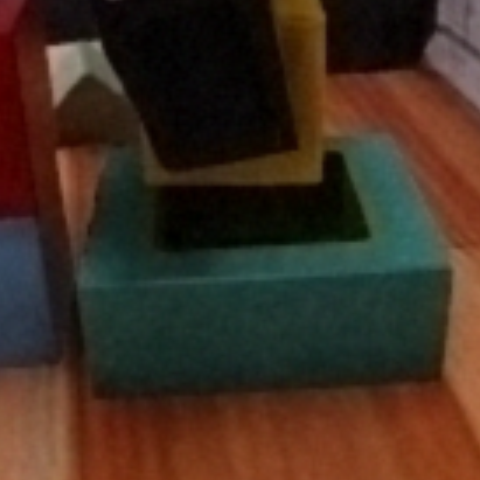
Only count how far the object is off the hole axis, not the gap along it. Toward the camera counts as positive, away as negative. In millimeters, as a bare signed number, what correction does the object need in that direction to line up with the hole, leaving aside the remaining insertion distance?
12.3

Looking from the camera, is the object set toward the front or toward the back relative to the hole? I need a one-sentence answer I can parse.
It is set toward the back.

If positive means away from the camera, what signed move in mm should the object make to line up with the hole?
-12.3 mm

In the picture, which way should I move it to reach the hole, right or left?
right

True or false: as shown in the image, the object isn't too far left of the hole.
False

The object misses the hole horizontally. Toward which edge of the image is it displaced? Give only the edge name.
left
